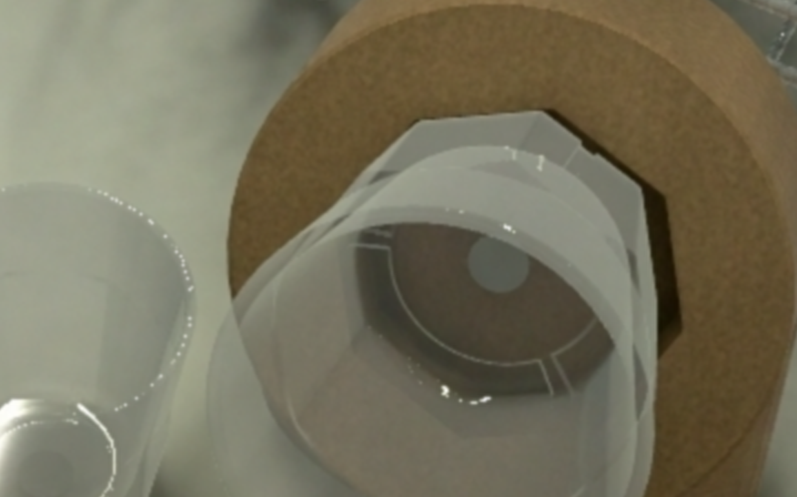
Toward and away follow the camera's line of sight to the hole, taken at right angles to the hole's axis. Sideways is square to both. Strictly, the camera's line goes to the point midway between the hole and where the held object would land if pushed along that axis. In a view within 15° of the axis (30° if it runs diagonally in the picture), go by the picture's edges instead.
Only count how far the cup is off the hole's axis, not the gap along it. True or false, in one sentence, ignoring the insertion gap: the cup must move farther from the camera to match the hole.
True, it must move farther from the camera.
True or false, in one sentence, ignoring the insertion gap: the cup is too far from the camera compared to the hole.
False, it is not too far from the camera.
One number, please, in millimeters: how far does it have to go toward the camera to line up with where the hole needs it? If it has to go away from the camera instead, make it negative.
-4.1 mm
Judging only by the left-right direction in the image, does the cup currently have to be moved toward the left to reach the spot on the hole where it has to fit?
No
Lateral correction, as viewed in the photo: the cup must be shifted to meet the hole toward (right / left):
Right
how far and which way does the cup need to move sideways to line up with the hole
2.8 mm right
